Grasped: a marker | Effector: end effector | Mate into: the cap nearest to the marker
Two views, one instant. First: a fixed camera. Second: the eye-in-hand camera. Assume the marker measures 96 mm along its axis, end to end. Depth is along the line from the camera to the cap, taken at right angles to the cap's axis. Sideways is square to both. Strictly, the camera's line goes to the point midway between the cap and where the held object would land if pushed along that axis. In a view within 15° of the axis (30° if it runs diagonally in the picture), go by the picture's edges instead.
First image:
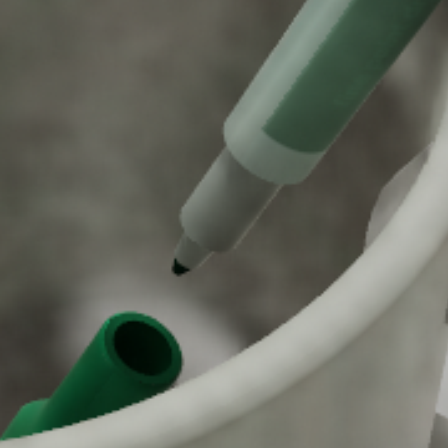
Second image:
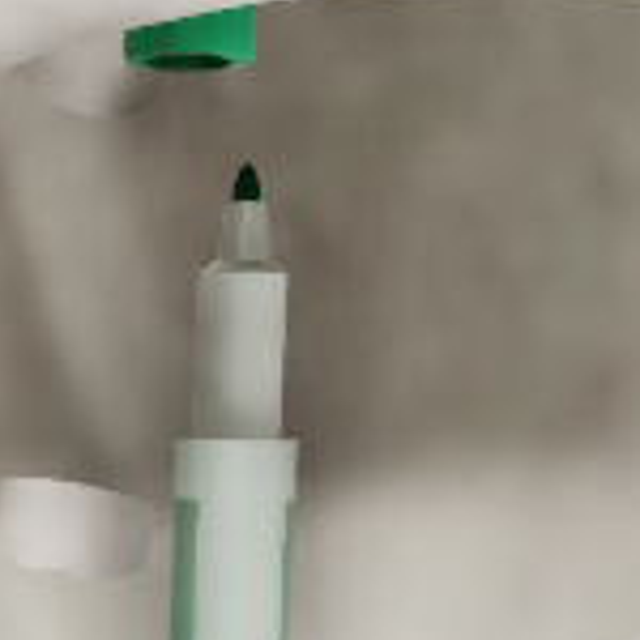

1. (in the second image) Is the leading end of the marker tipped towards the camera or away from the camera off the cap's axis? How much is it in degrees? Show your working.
If it were straight, the marker would be seen about 84° from end-on
It's seen about 85° from end-on
Its rear end leans 85 - 84 = 1° away from the camera, so its leading end points towards the camera
So: 1° towards

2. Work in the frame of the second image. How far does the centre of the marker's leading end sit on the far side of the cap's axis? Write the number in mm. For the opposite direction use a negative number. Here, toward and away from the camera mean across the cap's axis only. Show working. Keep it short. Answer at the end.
The second image: leading end at (247,163), cap at (187,62)
The first image: leading end at (175,273), cap at (142,347)
Let g be the gap along the axis, d the offset away from the second image's camera, and s the offset to the right in the second image
s ≈ 5.1 mm
In the second image it looks 7.5 mm out along the axis: 0.99 g + 0.15 d = 7.5
In the first image it looks -2.0 mm across the axis (right is positive): 0.78 d - 0.62 s = -2.0
Solving: g = 7.4 mm, d = 1.5 mm
So: 1.5

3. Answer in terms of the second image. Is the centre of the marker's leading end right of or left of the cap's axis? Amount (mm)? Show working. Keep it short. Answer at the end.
Leading end at (247,163), cap at (187,62)
Gap along the axis ≈ 7.4 mm
Pushed straight in, it lands at (253,65)
Its miss has a component of 66.0 px right
Scale that way ≈ 12.88 px/mm
Offset = 66.0 / 12.88 = 5.1 mm
So: 5.1 mm right
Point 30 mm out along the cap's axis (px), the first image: (268,179)
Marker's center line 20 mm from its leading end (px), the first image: (260,156)
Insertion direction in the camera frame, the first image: [-0.37, 0.64, 0.68]
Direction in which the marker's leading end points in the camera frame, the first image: [-0.37, 0.65, 0.66]
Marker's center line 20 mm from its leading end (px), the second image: (236,419)
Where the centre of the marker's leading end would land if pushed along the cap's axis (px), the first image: (147,311)

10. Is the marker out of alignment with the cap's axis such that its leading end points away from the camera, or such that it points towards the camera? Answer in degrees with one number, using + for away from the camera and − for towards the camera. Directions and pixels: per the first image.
-1

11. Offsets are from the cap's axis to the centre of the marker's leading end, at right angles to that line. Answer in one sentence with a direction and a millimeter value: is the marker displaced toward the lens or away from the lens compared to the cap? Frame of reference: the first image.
It is displaced 5.0 mm away from the lens.

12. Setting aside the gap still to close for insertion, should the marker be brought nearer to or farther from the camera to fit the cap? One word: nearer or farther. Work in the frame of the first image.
nearer
